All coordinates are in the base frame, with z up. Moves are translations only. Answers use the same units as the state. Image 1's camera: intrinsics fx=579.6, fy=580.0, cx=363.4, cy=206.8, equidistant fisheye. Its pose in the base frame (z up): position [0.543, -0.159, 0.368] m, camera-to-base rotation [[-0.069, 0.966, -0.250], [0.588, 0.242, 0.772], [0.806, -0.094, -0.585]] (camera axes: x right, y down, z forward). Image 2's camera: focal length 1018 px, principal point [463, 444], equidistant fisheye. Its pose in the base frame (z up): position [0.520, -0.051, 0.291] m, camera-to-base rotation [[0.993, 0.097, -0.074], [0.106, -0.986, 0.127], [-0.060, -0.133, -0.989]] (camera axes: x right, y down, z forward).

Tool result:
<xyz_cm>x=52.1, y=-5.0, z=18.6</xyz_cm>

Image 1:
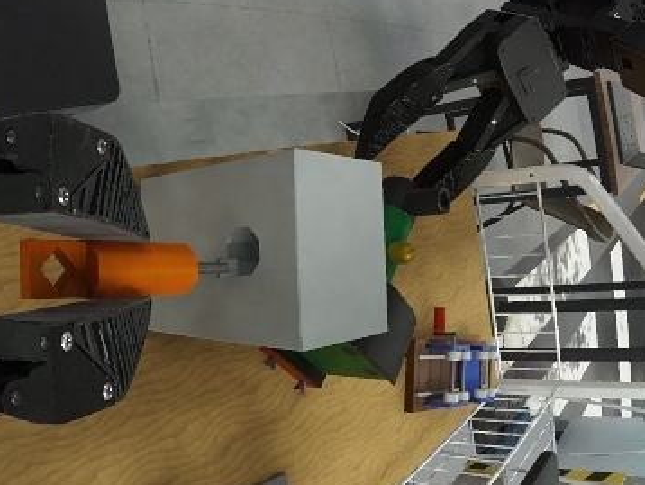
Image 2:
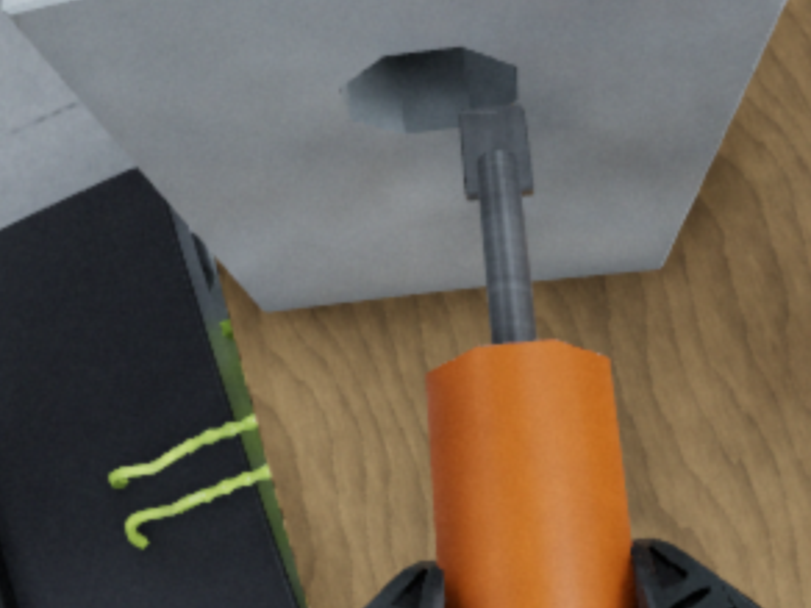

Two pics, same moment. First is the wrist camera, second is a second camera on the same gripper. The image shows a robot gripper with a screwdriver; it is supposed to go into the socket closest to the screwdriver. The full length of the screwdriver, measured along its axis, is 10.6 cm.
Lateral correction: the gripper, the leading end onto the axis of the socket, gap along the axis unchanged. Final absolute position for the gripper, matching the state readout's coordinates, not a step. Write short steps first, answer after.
Now at x=52.1, y=-5.0, z=18.6
Move by x=-0.7, y=-0.1, z=0.2
x: 52.1 - 0.7 = 51.4
y: -5.0 - 0.1 = -5.1
z: 18.6 + 0.2 = 18.8
=> x=51.4, y=-5.1, z=18.8
